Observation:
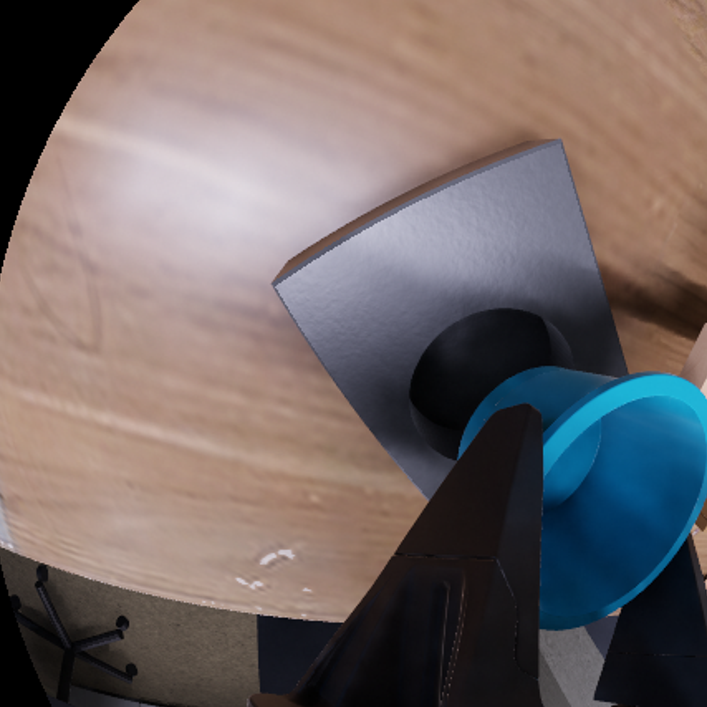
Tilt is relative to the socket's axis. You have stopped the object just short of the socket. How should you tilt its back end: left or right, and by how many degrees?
Left, 13°
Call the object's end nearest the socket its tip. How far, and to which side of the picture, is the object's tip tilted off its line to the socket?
13° to the left
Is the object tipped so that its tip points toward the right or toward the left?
Its tip points toward the left.
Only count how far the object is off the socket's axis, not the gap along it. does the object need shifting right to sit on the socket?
no
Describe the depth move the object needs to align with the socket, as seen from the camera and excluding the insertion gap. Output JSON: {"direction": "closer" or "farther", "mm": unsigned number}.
{"direction": "closer", "mm": 5.8}
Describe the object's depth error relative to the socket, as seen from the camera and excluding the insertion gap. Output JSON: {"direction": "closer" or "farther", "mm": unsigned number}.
{"direction": "farther", "mm": 5.8}
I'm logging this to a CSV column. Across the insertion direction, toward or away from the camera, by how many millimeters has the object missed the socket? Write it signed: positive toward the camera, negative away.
-5.8
